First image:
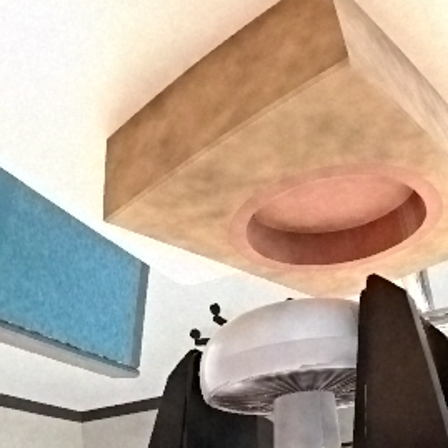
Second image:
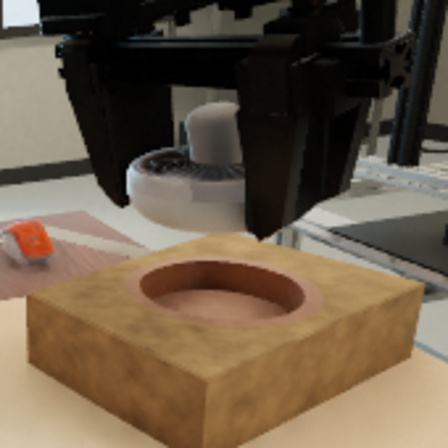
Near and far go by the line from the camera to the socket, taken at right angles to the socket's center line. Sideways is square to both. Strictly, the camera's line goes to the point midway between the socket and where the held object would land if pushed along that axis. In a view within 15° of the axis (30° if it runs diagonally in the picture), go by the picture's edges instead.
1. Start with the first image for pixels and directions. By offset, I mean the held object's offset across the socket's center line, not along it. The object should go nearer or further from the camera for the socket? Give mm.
Further, 8.4 mm.

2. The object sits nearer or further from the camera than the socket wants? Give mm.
Nearer, 8.4 mm.

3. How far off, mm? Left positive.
12.8 mm

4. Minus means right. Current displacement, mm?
12.8 mm
